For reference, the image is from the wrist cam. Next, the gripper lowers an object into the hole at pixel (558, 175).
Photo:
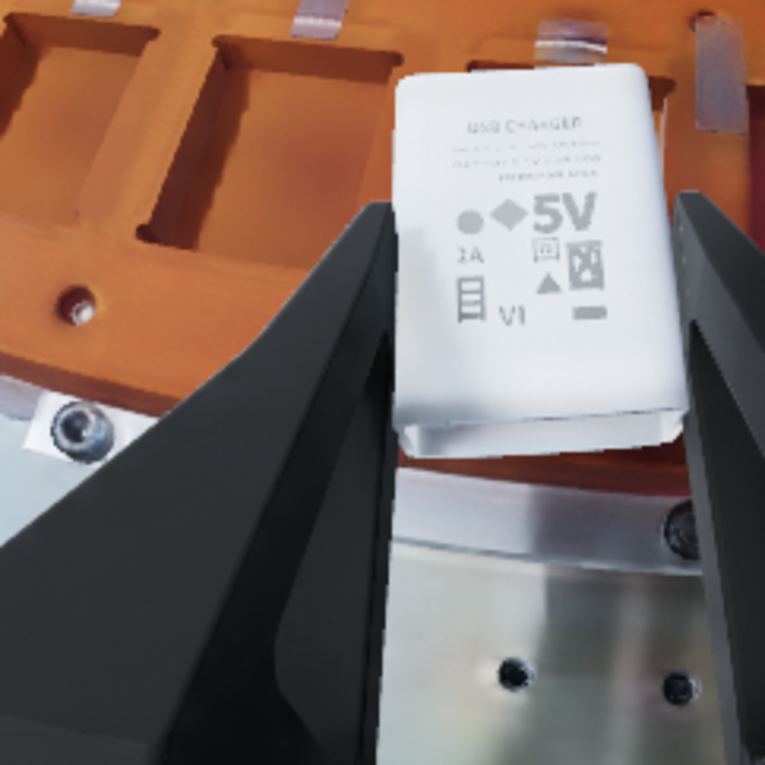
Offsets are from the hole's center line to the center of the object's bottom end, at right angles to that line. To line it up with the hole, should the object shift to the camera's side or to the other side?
the other side
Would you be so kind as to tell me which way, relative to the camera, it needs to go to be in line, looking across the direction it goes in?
Away from the camera
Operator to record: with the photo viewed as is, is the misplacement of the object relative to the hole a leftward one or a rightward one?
Leftward
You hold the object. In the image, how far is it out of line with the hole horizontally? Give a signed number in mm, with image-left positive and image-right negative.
+3.3 mm
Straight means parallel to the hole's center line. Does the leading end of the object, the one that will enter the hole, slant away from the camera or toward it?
away
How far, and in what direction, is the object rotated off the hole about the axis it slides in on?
10.3 degrees counterclockwise
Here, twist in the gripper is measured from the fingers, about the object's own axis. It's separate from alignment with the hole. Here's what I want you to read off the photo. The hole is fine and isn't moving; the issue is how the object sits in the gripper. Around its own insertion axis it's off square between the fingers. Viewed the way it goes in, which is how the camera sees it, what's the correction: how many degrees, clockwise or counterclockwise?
1.6 degrees clockwise
